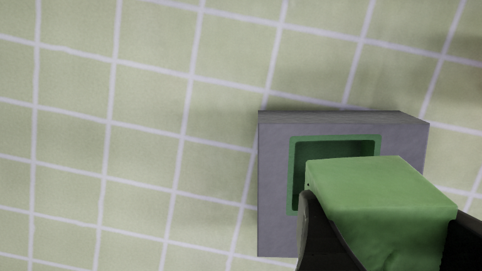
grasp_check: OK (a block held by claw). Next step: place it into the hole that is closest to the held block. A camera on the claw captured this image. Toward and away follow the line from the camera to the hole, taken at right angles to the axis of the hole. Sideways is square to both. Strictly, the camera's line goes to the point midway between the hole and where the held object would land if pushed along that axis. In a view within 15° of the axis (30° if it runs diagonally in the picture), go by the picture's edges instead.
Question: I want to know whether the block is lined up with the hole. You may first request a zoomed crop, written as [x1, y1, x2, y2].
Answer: [250, 30, 470, 250]
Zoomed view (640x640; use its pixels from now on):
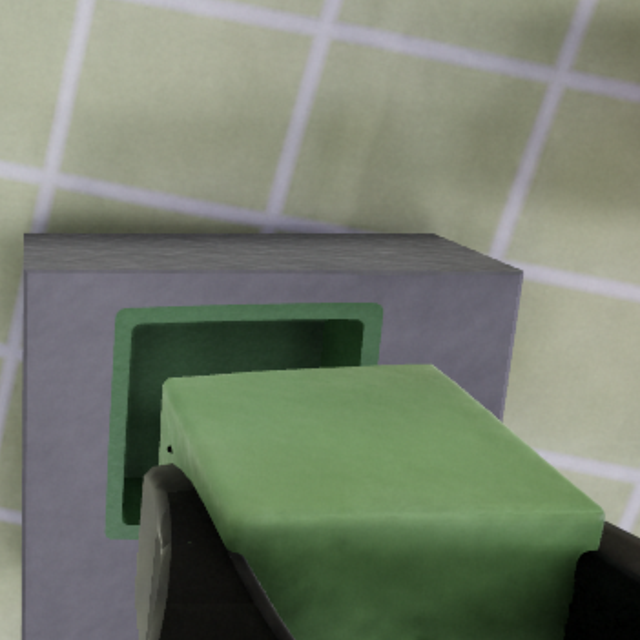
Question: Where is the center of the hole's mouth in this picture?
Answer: [238, 425]
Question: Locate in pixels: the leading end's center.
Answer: [288, 490]
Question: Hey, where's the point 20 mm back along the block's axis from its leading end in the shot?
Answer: [347, 575]
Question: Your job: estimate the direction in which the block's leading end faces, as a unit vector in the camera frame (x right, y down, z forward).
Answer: [0.00, -0.29, 0.96]
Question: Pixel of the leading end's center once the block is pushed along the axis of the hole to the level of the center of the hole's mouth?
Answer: [222, 382]
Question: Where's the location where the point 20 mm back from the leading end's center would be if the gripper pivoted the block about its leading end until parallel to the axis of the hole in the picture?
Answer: [337, 568]
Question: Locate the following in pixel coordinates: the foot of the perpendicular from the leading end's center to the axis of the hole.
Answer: [308, 545]
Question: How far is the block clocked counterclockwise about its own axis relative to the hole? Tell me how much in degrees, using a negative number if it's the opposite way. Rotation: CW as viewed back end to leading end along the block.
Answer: 1
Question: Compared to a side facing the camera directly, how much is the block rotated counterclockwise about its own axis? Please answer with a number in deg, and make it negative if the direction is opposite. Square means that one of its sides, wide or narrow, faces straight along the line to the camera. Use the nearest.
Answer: -34
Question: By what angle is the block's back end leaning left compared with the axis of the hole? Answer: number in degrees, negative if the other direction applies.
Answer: -2
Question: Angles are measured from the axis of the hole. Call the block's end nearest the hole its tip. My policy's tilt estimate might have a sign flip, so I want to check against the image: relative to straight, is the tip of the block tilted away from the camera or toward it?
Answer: The tip is tilted toward the camera.
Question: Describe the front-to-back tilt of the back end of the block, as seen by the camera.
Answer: Leaning away from the camera
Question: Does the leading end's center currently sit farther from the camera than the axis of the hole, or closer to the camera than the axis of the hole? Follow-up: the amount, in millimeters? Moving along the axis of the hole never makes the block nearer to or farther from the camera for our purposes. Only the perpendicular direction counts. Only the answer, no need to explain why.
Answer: 9 mm closer
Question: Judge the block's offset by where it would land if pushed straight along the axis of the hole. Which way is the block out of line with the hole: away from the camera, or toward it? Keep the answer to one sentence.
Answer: It is out of line toward the camera.
